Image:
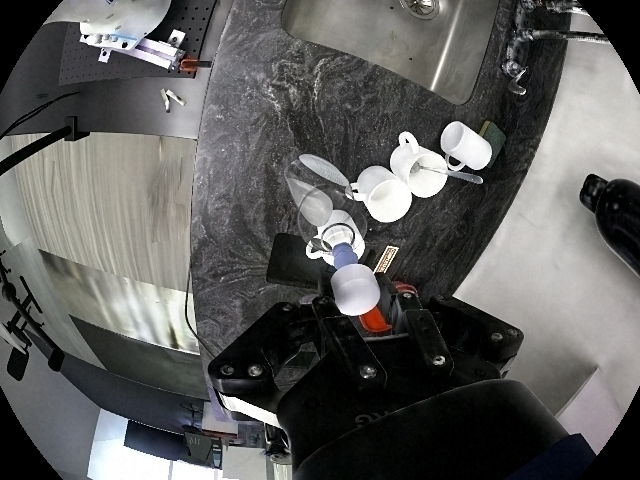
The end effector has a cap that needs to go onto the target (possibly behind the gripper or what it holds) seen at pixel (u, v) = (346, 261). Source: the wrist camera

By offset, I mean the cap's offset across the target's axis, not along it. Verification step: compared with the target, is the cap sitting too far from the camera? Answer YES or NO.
NO
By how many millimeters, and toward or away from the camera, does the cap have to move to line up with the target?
4.0 mm away from the camera.
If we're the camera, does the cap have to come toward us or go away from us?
away from us
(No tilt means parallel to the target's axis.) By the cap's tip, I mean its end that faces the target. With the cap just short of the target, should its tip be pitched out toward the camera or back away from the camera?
Out toward the camera
